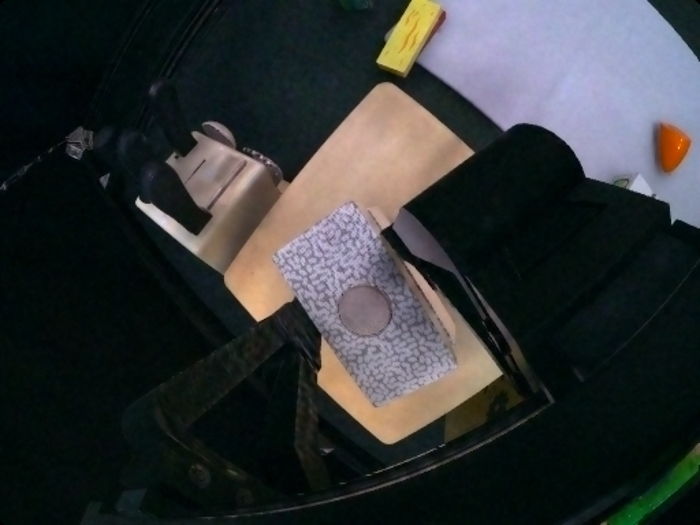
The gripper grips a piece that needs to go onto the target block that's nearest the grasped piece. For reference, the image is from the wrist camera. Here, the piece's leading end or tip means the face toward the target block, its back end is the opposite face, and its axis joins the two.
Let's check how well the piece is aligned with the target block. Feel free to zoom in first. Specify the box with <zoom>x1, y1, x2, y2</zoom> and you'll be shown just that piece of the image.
<zoom>240, 140, 550, 450</zoom>
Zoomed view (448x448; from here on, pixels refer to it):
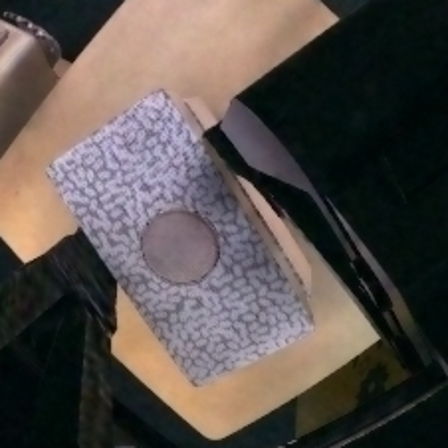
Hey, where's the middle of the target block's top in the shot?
(200, 233)
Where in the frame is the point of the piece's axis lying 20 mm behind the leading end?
(181, 252)
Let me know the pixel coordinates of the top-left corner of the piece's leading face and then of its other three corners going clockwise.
(73, 159), (176, 88), (307, 296), (201, 350)
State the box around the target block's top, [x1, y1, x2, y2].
[86, 94, 316, 350]
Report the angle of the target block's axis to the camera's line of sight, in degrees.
22°
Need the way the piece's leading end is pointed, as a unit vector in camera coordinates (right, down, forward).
[0.19, -0.15, 0.97]
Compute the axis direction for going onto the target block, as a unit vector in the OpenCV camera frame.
[0.29, -0.19, 0.94]
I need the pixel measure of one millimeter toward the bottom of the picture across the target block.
3.2
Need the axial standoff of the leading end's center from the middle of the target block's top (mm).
5.4 mm
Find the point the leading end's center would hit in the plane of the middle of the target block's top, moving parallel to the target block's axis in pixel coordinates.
(195, 224)
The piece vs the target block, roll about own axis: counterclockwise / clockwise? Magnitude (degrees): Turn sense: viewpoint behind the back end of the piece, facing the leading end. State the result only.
clockwise, 1°
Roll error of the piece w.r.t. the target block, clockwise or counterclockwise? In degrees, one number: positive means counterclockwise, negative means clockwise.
-1
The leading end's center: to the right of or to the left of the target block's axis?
left
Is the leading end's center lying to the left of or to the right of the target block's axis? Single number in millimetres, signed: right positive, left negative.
-1.5
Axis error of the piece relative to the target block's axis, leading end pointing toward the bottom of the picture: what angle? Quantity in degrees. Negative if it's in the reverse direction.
2
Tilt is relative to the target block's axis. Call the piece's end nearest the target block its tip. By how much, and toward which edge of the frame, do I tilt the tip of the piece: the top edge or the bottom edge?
2° toward the top edge
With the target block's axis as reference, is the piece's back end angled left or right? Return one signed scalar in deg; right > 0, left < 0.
6
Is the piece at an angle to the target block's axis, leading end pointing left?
yes
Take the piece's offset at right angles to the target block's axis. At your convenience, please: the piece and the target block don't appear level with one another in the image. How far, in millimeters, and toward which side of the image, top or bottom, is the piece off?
Toward the top, 2.6 mm
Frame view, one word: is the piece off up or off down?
up
